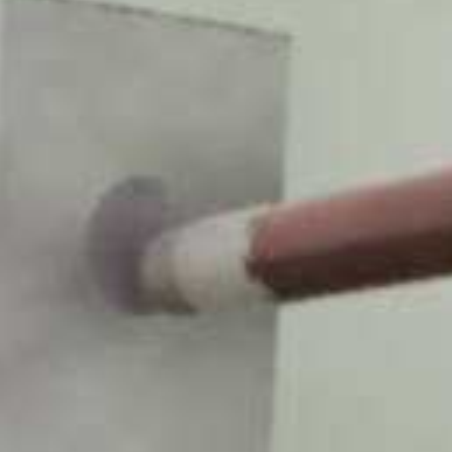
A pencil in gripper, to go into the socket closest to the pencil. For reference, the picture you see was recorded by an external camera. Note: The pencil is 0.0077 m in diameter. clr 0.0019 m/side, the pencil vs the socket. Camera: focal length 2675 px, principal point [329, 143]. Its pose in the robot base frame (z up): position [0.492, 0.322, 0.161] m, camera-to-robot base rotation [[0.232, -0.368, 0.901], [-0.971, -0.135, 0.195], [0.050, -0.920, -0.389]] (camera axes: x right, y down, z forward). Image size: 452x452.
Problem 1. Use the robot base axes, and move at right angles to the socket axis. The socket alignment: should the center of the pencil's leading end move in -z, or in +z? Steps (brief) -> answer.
Move down in the image ≈ -2.4 mm, along [-0.39, -0.19, -0.90]
Move away from the camera ≈ 1.2 mm, along [0.75, -0.63, -0.20]
z: -2.4 × -0.9 + 1.2 × -0.2 = 1.9 mm
Answer: +z

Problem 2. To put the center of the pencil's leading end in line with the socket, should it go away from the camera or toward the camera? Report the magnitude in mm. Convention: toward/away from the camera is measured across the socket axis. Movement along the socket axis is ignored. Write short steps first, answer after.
Leading end at [169, 274], socket at [144, 246]
Gap along the axis ≈ 5.1 mm
Pushed straight in, it lands at [133, 276]
Its miss has a component of 12.2 px toward the camera
Scale that way ≈ 10.12 px/mm
Offset = 12.2 / 10.12 = 1.2 mm
Answer: away, 1.2 mm

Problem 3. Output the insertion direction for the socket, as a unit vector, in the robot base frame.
[0.53, 0.75, -0.39]

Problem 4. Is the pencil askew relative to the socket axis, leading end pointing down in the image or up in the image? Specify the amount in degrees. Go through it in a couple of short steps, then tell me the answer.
Leading end at [169, 274]
30 mm back along its center line: [409, 229]
If it were straight, that would be at [415, 265]
The difference has a component of 35.8 px up in the image
At about 14.09 px/mm, that's 35.8 / 14.09 = 2.5 mm
Its back end leans asin(2.5 / 30) = 5° that way, so its leading end points down in the image
Answer: down, 5°
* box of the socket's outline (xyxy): [85, 176, 201, 316]
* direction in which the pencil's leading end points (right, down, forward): [-0.61, 0.14, 0.78]
